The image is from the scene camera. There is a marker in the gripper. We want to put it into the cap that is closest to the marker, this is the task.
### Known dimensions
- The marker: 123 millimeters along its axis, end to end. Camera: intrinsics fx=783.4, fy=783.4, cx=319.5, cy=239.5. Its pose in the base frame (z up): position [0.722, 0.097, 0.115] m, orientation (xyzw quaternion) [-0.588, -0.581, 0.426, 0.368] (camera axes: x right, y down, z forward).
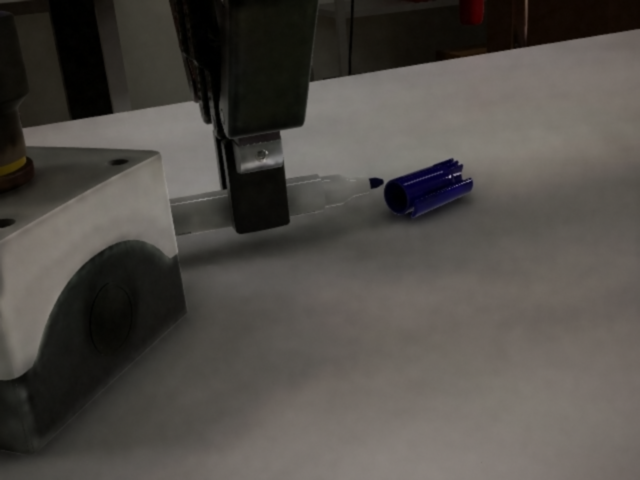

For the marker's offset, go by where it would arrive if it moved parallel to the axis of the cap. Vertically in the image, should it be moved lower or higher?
Lower
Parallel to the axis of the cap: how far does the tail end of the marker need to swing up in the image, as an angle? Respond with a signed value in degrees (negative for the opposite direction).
-9
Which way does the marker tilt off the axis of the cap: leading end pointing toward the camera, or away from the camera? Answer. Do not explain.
toward
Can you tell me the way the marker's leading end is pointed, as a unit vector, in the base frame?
[-0.36, 0.93, -0.01]
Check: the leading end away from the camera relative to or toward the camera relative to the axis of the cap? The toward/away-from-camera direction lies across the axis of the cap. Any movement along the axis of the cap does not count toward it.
toward
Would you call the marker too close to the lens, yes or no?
Yes
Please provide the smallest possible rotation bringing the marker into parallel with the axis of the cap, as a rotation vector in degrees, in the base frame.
[1, 0, 21]
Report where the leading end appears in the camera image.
(383, 181)
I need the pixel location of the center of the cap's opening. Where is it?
(396, 197)
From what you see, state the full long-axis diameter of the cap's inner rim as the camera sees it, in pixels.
31
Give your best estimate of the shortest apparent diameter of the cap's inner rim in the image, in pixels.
21
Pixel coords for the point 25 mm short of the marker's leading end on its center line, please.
(327, 191)
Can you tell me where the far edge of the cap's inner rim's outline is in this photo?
(386, 200)
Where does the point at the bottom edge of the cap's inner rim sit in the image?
(401, 212)
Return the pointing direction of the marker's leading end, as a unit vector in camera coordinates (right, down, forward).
[0.94, -0.18, 0.28]
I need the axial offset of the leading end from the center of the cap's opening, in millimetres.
6.1
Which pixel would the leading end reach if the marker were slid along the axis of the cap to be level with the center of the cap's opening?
(394, 177)
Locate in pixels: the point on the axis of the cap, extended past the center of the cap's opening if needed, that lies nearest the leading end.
(385, 201)
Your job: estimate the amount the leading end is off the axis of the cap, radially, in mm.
8.7
